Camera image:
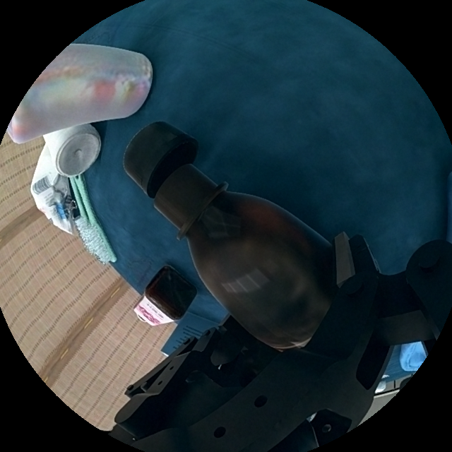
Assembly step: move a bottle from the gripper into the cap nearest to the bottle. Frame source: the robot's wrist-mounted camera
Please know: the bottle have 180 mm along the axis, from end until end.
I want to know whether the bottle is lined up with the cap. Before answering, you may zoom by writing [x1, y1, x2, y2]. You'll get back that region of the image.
[80, 120, 350, 390]
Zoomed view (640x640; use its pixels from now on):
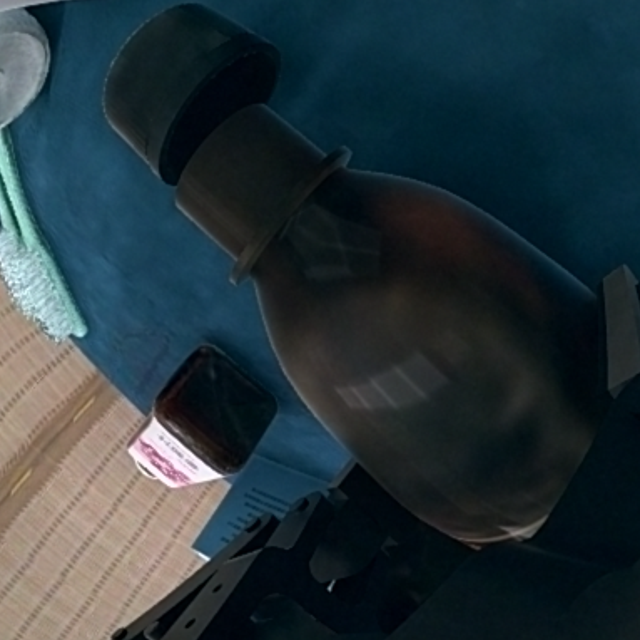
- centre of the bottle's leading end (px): [223, 157]
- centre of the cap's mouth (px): [224, 118]
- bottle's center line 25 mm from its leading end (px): [322, 244]
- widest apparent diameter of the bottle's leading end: 134 px
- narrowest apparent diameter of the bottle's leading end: 44 px
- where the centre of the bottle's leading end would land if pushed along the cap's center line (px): [211, 147]
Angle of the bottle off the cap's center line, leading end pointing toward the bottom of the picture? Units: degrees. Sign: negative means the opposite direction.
-1
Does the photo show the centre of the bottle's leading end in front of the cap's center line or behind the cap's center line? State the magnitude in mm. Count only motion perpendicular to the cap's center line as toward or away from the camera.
4.3 mm behind
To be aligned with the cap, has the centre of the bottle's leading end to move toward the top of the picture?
yes
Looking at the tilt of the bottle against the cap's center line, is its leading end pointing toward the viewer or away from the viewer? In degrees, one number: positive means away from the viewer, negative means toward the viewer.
-1
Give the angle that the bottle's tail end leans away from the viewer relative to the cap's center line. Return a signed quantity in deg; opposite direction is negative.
1
